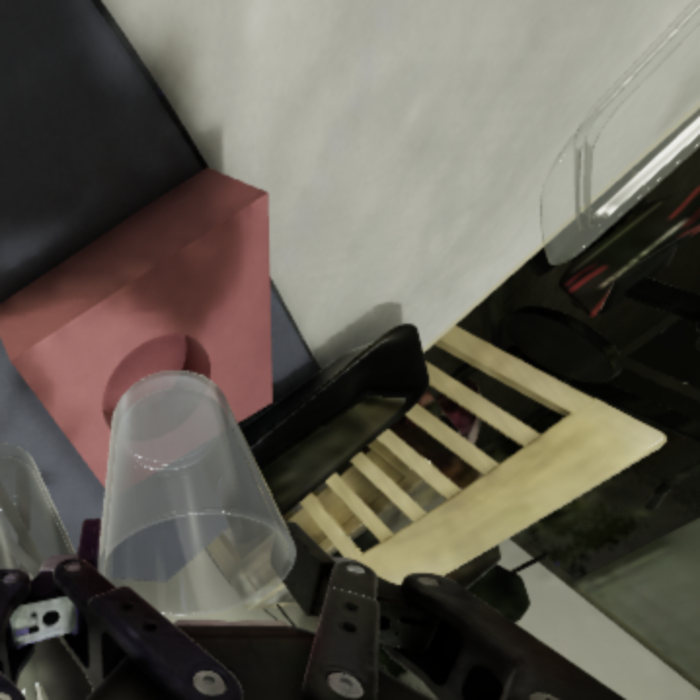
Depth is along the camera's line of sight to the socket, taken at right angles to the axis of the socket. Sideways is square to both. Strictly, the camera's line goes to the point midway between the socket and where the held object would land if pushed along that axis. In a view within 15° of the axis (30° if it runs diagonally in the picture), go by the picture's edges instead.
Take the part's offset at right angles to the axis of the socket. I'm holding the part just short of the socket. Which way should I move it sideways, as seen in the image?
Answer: Right.
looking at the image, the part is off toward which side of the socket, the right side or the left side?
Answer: the left side
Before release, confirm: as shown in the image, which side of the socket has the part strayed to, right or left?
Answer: Left
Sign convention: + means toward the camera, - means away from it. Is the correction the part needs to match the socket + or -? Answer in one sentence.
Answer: The correction is +.
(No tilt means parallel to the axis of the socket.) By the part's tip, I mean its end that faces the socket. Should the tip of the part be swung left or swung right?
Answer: It should be swung left.
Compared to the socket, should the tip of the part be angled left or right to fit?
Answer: Left.
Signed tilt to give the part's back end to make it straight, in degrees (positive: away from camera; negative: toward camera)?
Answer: +15°
